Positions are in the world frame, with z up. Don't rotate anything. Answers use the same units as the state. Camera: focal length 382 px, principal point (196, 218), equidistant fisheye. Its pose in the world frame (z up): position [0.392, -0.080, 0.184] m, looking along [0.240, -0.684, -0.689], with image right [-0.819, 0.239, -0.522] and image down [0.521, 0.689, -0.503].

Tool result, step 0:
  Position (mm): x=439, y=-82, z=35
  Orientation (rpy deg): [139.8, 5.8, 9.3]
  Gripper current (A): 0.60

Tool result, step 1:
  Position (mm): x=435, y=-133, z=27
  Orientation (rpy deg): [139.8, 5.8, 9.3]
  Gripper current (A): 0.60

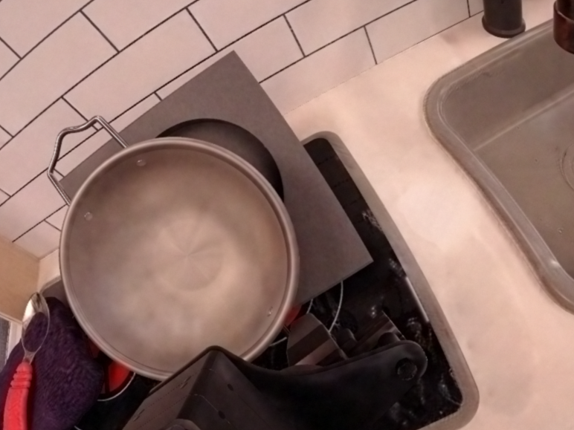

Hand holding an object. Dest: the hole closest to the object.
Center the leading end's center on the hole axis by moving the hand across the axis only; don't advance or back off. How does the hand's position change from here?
x=-18, y=-15, z=13
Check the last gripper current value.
0.60 A
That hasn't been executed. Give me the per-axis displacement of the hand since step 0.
x=-4, y=-51, z=-8
